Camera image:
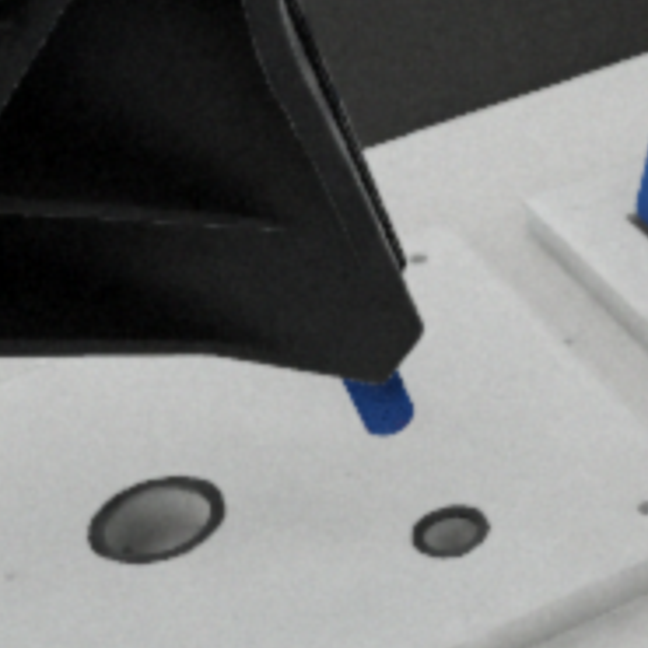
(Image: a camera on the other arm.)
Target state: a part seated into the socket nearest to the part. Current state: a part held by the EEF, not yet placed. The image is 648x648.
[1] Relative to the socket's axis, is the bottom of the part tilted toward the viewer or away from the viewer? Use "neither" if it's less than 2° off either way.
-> Away

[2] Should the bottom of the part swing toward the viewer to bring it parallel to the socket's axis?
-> Yes
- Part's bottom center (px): (388, 416)
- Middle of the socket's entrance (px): (450, 531)
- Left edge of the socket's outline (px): (422, 537)
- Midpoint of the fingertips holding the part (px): (395, 316)
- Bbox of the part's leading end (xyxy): [362, 396, 414, 437]
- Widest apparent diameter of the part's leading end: 54 px
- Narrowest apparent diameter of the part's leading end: 38 px
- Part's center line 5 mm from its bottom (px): (379, 395)
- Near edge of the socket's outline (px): (454, 548)
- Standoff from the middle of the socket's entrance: 26 mm
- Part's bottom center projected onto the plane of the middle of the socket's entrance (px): (420, 543)
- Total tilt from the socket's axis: 12°
